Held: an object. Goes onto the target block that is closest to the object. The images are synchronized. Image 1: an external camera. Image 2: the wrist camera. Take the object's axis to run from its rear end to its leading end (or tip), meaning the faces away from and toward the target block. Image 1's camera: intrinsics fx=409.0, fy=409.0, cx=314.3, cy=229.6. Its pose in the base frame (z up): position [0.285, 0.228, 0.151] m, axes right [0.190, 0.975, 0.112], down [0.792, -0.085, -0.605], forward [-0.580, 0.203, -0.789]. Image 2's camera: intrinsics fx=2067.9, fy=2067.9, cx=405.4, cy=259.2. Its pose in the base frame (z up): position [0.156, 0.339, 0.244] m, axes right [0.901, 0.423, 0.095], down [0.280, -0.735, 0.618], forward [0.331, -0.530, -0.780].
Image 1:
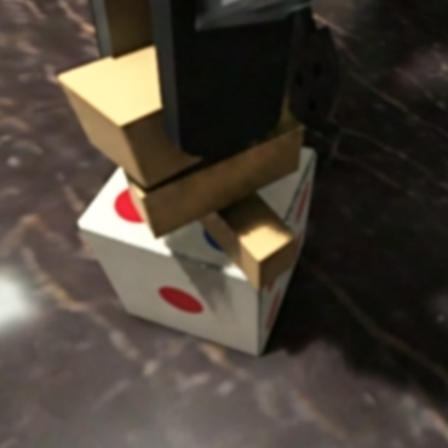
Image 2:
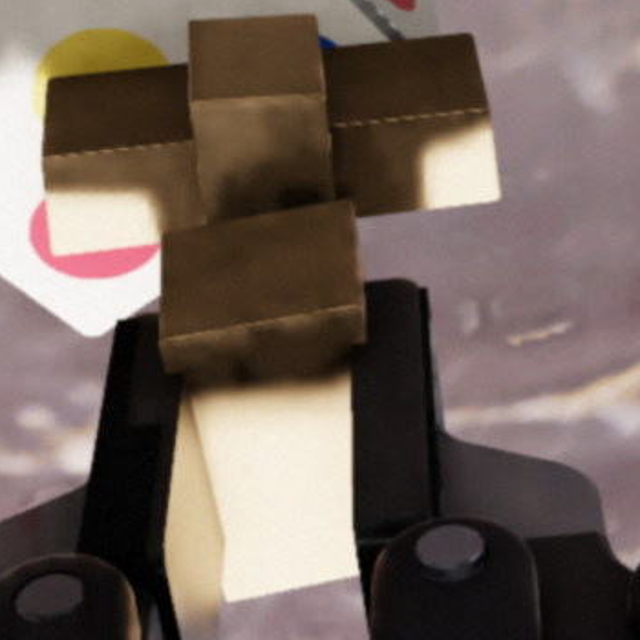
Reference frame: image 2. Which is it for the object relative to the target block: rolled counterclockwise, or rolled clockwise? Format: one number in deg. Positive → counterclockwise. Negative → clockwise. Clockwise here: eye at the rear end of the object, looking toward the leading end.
4

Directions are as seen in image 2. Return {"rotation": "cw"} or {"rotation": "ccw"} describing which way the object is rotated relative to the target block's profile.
{"rotation": "ccw"}

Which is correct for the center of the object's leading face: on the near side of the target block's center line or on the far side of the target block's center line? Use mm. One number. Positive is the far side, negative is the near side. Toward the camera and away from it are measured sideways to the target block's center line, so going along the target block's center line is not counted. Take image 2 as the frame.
4.8

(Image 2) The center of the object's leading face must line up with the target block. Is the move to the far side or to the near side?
Near side

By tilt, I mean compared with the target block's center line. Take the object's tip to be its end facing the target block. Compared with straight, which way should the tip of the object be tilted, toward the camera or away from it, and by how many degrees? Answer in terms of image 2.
Away from the camera, 3°

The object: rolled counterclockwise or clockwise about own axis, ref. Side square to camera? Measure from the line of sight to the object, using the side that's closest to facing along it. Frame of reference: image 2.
Counterclockwise

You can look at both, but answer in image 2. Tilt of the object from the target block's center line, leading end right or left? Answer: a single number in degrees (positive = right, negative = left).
1

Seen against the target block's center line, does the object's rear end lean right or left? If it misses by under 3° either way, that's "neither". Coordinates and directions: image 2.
neither
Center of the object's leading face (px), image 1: (195,127)
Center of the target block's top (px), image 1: (217,141)
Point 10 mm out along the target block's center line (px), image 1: (213,103)
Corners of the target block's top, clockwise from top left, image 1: (113,158), (275,97), (307,126), (141,197)
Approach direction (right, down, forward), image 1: [-0.11, 0.60, 0.79]
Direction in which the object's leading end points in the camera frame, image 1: [-0.05, 0.59, 0.80]
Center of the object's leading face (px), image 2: (284,352)
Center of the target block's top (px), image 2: (278,275)
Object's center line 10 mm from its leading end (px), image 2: (287,427)
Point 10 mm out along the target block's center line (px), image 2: (283,343)
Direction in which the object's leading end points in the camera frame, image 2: [-0.08, -0.66, 0.74]
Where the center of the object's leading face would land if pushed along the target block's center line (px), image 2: (281,314)
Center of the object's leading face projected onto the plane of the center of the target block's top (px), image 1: (198,148)
